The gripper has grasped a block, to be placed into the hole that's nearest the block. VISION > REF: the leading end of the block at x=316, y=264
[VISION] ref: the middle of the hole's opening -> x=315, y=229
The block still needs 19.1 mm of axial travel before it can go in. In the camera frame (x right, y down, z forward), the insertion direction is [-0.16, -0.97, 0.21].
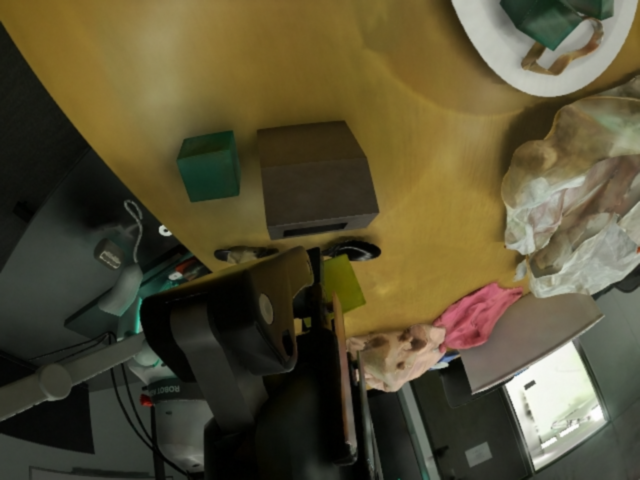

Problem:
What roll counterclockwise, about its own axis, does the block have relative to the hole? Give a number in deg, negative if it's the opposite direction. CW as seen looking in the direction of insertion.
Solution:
10
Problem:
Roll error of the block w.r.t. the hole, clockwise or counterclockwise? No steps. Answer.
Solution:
counterclockwise
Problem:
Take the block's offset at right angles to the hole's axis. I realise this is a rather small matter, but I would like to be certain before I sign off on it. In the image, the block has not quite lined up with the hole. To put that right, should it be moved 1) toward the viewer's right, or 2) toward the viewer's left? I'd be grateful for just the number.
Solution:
1
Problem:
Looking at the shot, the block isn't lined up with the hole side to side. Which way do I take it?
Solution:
Right
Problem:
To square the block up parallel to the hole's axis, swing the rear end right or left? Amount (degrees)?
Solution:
12 deg left
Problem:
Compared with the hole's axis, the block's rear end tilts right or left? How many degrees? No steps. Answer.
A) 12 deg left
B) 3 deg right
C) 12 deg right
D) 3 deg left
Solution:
C
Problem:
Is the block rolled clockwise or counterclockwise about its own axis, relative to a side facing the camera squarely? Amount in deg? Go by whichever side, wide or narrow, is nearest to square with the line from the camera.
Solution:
3 deg counterclockwise
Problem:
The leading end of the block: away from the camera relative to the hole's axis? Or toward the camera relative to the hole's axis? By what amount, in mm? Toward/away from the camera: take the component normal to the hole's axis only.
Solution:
Can't tell exactly from this view: probably between 9 mm toward and 1 mm away. A closer look or another angle would help.
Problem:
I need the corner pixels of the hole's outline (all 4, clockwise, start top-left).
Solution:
x=282, y=230, x=348, y=222, x=344, y=229, x=283, y=237
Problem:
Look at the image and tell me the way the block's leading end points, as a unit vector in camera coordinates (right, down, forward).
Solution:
[-0.35, -0.91, 0.19]
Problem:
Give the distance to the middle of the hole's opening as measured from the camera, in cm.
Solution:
16.3 cm
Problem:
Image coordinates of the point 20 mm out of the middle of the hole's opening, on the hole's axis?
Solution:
x=320, y=266
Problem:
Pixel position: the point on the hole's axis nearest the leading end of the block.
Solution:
x=320, y=264
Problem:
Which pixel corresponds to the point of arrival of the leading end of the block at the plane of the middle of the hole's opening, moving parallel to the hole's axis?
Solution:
x=311, y=228
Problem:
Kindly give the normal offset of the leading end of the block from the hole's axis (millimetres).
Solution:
4
